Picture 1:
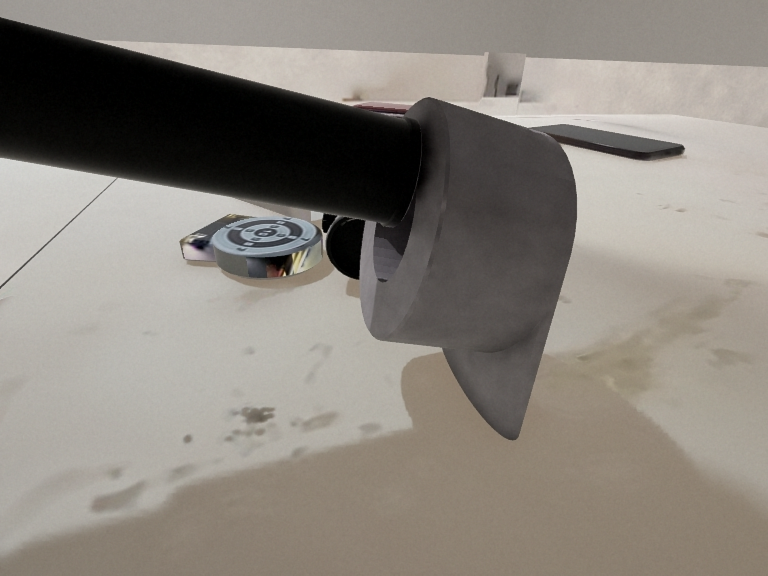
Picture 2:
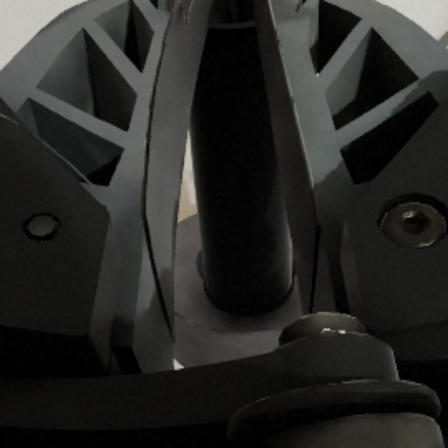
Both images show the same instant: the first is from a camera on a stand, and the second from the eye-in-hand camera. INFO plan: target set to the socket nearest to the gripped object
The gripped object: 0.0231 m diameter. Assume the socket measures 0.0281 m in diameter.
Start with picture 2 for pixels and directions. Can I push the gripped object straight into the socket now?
No. Shift the gripped object 10.9 mm away from the camera. Then slide it straight in.
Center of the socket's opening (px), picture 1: (391, 222)
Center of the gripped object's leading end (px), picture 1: (402, 175)
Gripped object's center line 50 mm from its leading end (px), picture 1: (146, 121)
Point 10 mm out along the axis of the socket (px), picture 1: (349, 213)
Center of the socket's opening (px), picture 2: (247, 260)
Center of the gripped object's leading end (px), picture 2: (249, 286)
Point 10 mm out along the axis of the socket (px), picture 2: (246, 236)
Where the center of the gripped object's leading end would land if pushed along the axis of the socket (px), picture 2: (249, 288)
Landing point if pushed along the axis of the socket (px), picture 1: (405, 175)
